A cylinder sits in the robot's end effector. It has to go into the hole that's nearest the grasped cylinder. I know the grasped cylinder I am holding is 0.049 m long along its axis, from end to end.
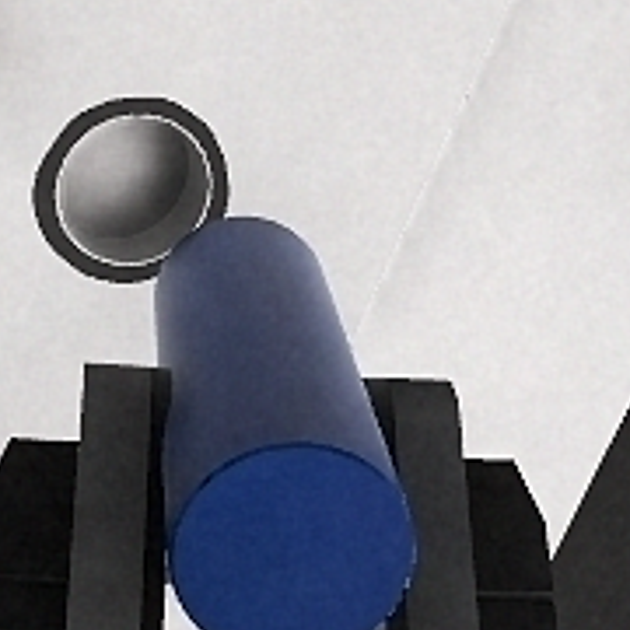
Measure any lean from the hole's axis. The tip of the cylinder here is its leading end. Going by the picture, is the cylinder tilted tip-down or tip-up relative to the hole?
tip-down
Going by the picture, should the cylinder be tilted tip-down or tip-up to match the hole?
tip-up
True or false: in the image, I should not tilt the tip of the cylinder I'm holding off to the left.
False
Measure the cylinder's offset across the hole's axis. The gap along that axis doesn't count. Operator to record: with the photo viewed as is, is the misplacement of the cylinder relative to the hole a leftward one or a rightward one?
Rightward
